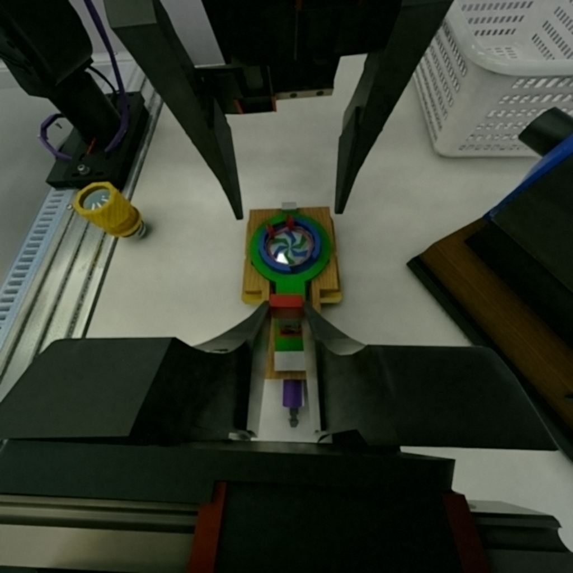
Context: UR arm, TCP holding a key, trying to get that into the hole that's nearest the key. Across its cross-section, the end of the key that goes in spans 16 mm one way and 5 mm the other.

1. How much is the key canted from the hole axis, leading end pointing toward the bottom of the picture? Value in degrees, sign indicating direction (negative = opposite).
+10
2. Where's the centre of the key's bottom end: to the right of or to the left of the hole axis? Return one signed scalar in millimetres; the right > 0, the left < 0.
-2.5
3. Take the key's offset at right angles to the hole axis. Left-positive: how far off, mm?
2.5 mm
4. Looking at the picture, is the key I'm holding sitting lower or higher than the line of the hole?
higher
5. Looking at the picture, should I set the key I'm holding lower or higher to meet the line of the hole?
lower
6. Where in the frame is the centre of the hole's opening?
(291, 330)
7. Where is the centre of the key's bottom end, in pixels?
(288, 327)
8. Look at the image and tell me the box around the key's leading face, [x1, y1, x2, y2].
[279, 325, 296, 329]
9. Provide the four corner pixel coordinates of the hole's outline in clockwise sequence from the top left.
(281, 326), (300, 326), (301, 333), (281, 334)
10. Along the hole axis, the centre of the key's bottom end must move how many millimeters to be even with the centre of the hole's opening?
Hard to tell when looking along the axis: roughly 0 to 9 mm. A look from the side would help.
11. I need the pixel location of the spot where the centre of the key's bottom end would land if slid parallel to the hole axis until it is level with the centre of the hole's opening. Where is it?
(288, 328)
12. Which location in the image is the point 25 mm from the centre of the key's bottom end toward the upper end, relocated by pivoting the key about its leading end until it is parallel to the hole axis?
(286, 321)
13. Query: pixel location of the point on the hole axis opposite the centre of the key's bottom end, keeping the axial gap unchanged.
(291, 329)
